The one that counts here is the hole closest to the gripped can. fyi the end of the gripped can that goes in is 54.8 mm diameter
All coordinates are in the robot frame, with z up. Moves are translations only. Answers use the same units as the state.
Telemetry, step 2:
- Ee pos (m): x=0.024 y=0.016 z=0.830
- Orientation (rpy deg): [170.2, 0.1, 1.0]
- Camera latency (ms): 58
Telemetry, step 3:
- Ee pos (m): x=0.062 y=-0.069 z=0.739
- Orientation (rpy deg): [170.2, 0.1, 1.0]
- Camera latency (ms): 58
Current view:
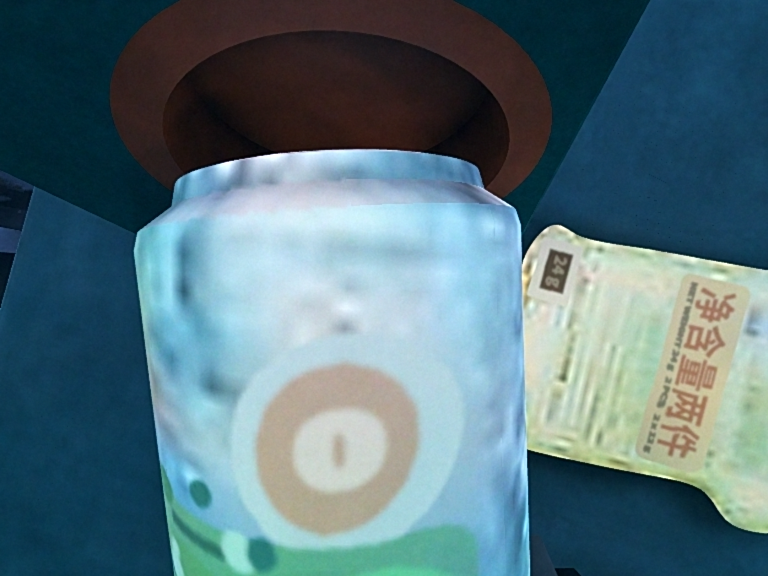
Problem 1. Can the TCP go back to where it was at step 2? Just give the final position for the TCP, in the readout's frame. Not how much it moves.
x=0.024 y=0.016 z=0.830
